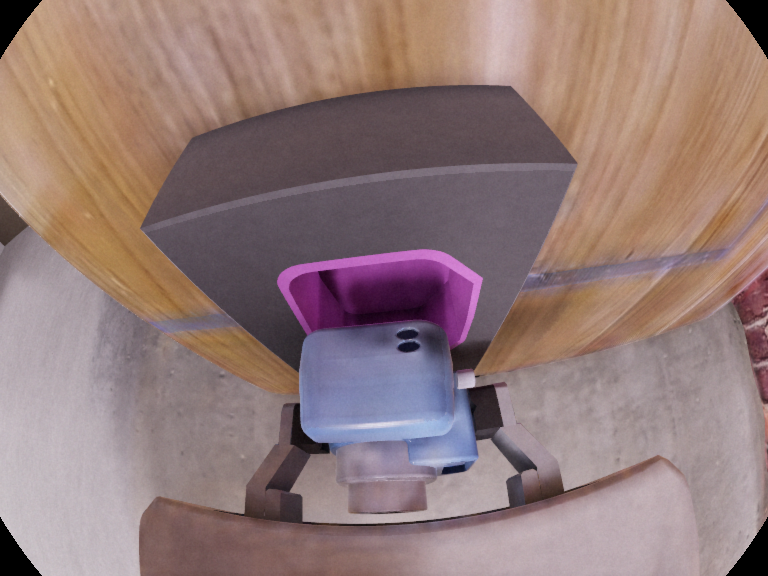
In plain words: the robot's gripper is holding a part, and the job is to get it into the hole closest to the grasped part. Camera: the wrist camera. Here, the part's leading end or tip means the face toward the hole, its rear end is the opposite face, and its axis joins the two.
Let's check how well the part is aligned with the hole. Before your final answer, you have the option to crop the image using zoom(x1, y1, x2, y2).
zoom(190, 100, 570, 480)
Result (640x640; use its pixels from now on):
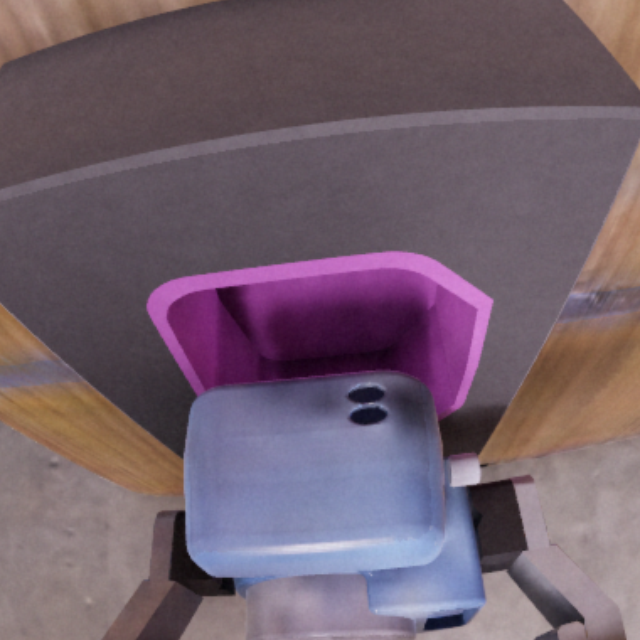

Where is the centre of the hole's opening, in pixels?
[336, 389]

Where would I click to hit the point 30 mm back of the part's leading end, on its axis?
[349, 599]

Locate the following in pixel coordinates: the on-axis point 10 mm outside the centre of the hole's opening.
[340, 433]

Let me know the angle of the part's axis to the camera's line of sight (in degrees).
64°

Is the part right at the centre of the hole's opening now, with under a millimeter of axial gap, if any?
no

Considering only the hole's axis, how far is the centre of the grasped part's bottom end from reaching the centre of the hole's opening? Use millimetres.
15.1 mm

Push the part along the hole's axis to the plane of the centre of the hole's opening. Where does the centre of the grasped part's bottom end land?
[337, 415]

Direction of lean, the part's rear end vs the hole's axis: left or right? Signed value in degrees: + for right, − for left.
-1

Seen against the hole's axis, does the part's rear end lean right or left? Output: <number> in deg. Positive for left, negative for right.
1

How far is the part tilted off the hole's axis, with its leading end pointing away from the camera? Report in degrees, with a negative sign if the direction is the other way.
12

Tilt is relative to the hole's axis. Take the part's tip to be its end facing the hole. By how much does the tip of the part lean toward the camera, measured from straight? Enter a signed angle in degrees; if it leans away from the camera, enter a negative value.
-12°

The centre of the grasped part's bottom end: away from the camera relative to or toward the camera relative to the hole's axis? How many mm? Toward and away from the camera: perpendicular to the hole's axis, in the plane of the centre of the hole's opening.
away, 16.0 mm

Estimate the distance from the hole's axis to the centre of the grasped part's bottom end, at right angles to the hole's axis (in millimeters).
16.0 mm
